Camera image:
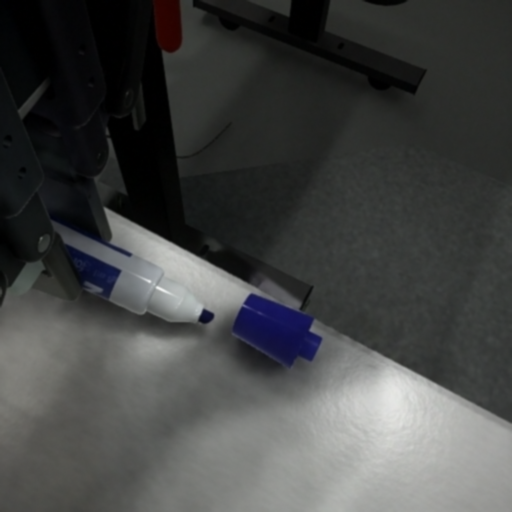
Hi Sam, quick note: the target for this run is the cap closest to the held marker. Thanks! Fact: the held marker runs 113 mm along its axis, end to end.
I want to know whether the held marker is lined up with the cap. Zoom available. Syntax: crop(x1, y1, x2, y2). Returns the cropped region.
crop(120, 250, 270, 400)
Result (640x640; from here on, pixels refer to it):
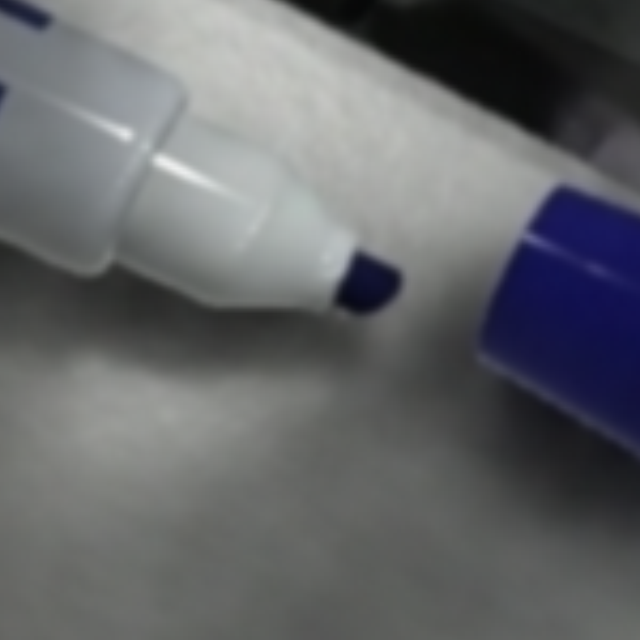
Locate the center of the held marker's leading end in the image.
(397, 294)
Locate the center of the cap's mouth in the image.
(520, 270)
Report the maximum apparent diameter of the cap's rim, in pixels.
169 px
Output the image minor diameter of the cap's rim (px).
25 px
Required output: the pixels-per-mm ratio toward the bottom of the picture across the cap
12.5
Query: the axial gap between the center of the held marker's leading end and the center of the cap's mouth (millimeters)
8 mm
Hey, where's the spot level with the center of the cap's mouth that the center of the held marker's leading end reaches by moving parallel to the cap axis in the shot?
(484, 337)
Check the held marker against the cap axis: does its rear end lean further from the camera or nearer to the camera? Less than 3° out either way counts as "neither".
nearer
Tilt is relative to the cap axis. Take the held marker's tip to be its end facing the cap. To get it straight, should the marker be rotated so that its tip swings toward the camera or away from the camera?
Toward the camera
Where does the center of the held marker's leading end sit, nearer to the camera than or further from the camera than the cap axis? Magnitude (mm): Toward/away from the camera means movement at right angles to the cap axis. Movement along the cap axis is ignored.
Unclear from this view: somewhere between 7 mm nearer and 3 mm further. I'd look again from closer, or from another side.
